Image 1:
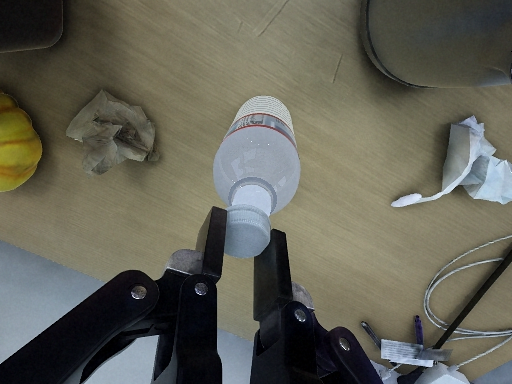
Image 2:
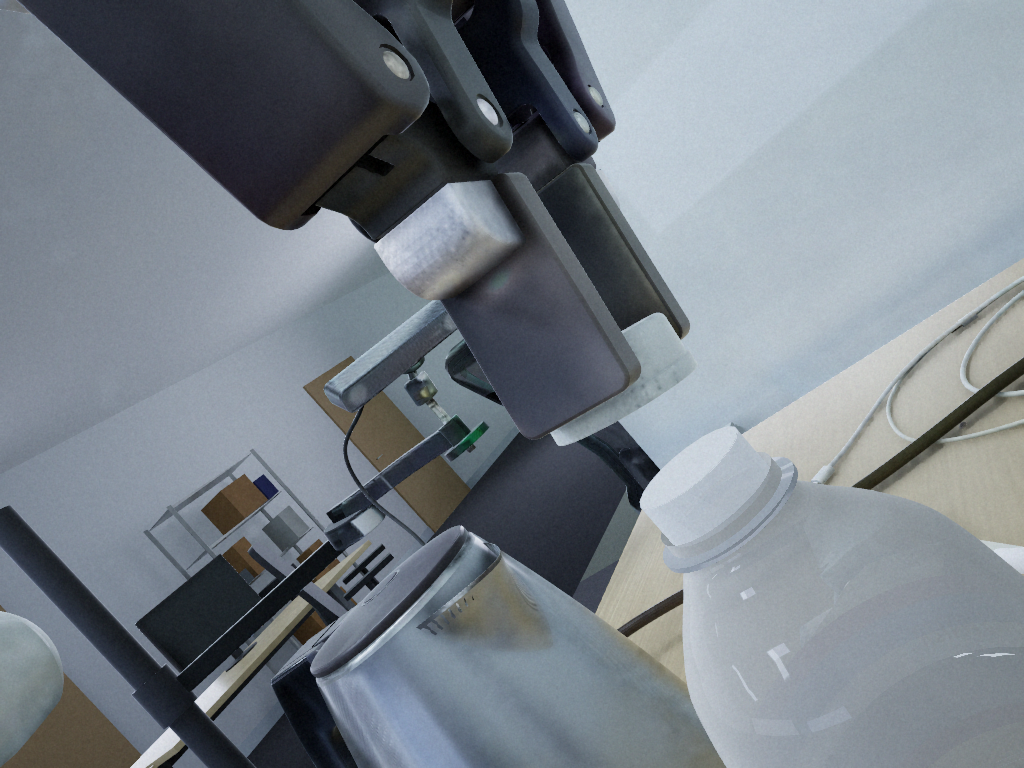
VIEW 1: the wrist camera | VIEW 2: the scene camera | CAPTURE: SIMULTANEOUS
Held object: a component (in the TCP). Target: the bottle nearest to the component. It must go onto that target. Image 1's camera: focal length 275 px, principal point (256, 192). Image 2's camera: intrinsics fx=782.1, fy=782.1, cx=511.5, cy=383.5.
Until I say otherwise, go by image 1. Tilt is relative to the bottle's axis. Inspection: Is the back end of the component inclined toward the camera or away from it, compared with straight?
The back end is inclined 10° away from the camera.
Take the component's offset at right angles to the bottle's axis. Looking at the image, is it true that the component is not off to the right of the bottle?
Yes
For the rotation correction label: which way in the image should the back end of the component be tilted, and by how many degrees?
Left, 5°
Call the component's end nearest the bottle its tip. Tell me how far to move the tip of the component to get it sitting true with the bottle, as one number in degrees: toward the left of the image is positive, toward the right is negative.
-5°
